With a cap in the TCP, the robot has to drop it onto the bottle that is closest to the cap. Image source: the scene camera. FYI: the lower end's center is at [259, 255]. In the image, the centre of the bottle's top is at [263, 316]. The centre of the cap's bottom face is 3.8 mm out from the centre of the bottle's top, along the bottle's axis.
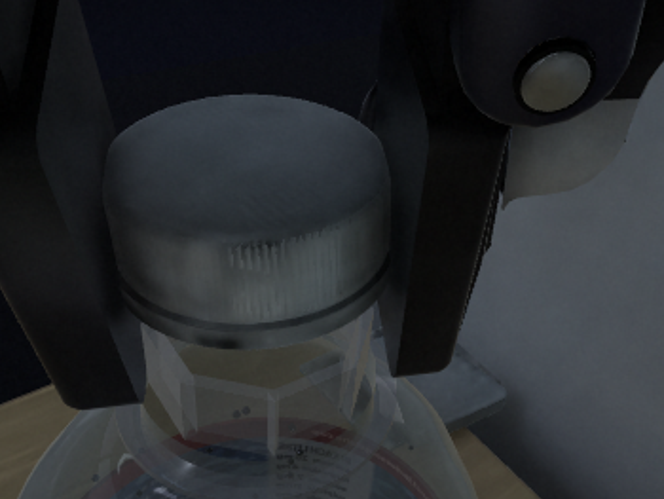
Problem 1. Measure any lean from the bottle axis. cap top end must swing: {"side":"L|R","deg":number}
{"side":"R","deg":4.3}
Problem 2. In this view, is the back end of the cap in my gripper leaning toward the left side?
Yes
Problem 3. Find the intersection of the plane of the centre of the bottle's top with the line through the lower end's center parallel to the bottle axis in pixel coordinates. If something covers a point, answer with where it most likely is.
[259, 282]
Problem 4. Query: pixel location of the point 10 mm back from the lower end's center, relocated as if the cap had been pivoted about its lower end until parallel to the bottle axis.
[260, 175]
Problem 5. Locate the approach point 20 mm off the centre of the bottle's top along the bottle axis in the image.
[265, 150]
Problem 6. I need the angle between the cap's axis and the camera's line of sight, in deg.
51.7°
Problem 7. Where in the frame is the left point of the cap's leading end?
[114, 260]
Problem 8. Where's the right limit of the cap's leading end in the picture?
[394, 250]
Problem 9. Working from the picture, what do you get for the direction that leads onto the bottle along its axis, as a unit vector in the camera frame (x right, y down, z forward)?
[-0.19, 0.76, 0.63]
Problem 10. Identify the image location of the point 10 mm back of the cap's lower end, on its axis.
[252, 175]
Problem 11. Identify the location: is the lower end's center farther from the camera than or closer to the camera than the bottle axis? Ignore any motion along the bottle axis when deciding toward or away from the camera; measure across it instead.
Farther
